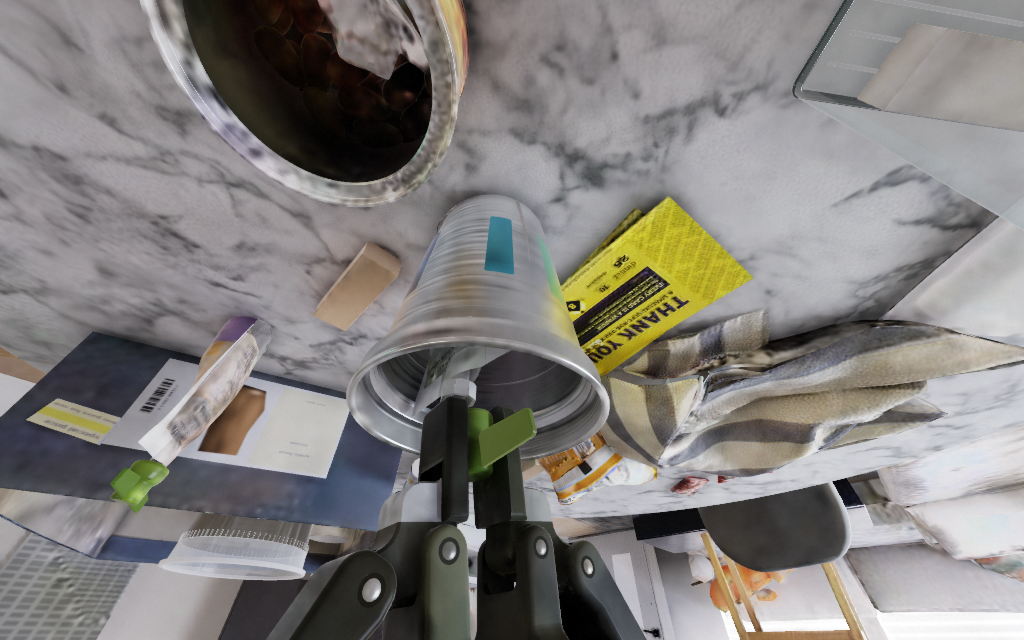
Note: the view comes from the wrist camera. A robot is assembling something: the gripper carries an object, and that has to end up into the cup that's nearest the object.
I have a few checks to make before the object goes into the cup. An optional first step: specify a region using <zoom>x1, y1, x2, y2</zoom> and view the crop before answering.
<zoom>200, 100, 700, 600</zoom>
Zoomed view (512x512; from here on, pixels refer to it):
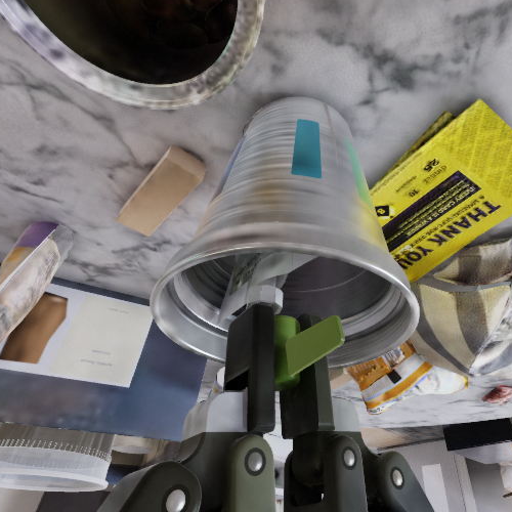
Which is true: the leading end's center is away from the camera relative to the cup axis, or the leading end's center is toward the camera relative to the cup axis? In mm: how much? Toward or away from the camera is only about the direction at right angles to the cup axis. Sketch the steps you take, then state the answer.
Leading end at [274, 323], cup at [287, 325]
Gap along the axis ≈ 2.1 mm
Pushed straight in, it lands at [274, 317]
Its miss has a component of 7.3 px toward the camera
Scale that way ≈ 1.28 px/mm
Offset = 7.3 / 1.28 = 5.7 mm
Answer: toward, 5.7 mm
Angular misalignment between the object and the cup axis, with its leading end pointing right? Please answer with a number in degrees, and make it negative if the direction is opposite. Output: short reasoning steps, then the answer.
Leading end at [274, 323]
20 mm back along its center line: [279, 379]
If it were straight, that would be at [268, 379]
The difference has a component of 11.1 px right
At about 3.07 px/mm, that's 11.1 / 3.07 = 3.6 mm
Its back end leans asin(3.6 / 20) = 10° that way, so its leading end points left
Answer: -10
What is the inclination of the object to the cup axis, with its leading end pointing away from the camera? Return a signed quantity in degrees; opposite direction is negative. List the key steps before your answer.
If it were straight, the object would be seen about 63° from end-on
It's seen about 65° from end-on
Its back end leans 65 - 63 = 2° away from the camera, so its leading end points toward the camera
Answer: -2
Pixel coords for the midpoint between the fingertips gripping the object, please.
[276, 319]
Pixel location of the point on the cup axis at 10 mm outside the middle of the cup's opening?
[285, 351]
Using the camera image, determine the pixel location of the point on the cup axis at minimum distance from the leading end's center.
[286, 331]
